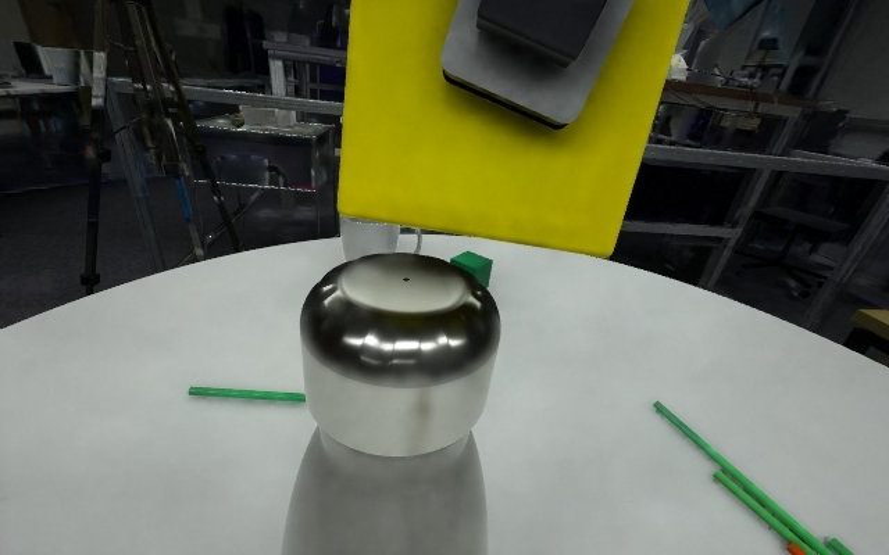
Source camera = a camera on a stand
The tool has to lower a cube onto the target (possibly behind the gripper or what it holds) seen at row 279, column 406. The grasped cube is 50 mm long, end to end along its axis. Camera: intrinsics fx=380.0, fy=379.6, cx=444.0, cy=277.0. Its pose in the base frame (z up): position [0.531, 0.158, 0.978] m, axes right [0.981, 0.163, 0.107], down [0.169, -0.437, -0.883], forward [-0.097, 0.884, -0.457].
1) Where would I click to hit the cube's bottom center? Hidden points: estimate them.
[470, 216]
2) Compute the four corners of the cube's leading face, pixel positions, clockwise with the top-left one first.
[333, 216], [385, 190], [549, 216], [613, 261]
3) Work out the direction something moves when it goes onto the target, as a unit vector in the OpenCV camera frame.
[-0.11, 0.88, 0.46]
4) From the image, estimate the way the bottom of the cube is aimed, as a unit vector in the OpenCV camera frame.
[-0.15, 0.94, 0.31]
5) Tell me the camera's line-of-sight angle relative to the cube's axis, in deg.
82
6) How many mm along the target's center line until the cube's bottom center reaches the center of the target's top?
10.1 mm
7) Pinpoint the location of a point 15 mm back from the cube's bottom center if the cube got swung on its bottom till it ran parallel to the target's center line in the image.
[479, 150]
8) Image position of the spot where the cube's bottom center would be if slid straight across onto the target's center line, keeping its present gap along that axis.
[409, 234]
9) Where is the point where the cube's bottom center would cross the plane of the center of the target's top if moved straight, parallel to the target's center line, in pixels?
[464, 255]
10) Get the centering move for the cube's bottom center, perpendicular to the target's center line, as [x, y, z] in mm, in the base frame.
[-10.2, -17.5, 0.0]
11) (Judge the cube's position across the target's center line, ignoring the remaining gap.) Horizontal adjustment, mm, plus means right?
-12.4 mm
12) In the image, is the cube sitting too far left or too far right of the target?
Right
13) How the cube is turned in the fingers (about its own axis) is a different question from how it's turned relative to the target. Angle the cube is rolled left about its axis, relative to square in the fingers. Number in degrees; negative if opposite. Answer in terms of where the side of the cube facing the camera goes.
-2
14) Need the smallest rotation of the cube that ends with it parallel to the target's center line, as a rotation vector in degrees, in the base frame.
[9, -1, 0]
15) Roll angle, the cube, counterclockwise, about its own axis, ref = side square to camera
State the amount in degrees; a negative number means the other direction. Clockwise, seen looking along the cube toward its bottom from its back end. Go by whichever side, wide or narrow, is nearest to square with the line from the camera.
3
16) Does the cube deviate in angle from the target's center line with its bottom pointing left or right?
Left
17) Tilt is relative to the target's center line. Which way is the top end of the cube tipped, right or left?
It's tipped right.
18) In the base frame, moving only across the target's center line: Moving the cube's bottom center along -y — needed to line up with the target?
Yes
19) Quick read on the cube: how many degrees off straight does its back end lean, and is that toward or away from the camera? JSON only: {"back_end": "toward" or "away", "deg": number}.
{"back_end": "away", "deg": 9}
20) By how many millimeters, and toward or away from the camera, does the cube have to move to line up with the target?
16.0 mm toward the camera.
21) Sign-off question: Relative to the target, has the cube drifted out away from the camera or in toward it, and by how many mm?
Out away from the camera, 16.0 mm
